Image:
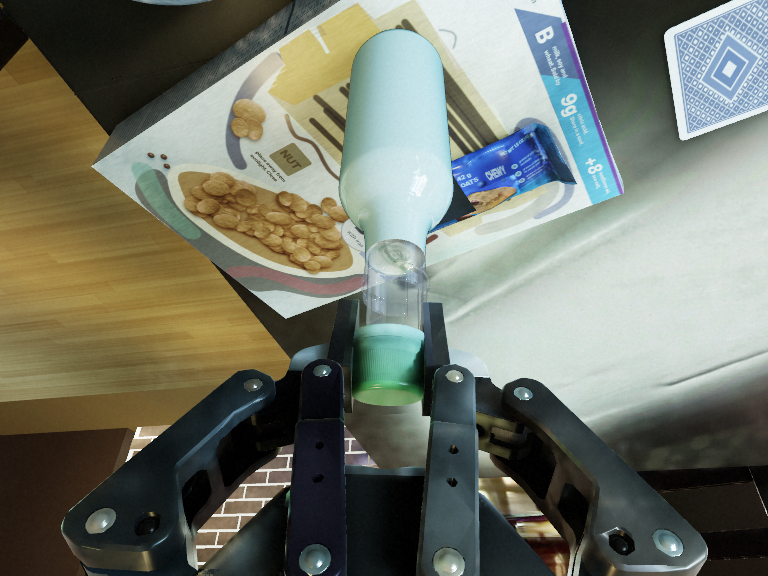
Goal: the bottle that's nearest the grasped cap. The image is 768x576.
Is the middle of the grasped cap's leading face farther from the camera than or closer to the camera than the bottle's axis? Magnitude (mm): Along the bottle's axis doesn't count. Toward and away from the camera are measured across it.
Farther, 0.8 mm
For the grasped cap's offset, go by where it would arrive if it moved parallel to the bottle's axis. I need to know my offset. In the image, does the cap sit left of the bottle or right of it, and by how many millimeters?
Left of it, 1.8 mm
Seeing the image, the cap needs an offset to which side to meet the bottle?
The right
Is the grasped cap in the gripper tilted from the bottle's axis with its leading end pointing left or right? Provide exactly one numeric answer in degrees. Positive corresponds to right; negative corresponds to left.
0
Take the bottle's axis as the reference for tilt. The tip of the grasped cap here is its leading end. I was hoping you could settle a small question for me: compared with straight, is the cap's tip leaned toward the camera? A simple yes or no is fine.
Yes
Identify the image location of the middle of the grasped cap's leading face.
(389, 337)
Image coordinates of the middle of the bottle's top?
(394, 330)
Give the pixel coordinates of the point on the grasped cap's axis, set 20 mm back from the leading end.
(387, 395)
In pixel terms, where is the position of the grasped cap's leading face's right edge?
(427, 338)
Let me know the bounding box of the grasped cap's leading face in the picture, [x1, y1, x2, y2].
[351, 322, 427, 350]
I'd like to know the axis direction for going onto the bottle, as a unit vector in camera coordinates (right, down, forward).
[0.03, -0.80, 0.59]
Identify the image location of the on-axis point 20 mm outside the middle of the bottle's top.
(393, 383)
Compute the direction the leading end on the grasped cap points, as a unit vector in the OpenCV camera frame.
[0.03, -0.89, 0.45]
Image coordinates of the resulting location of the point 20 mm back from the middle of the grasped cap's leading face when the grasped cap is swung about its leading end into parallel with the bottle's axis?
(387, 392)
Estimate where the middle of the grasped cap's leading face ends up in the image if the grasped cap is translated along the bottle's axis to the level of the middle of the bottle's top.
(389, 331)
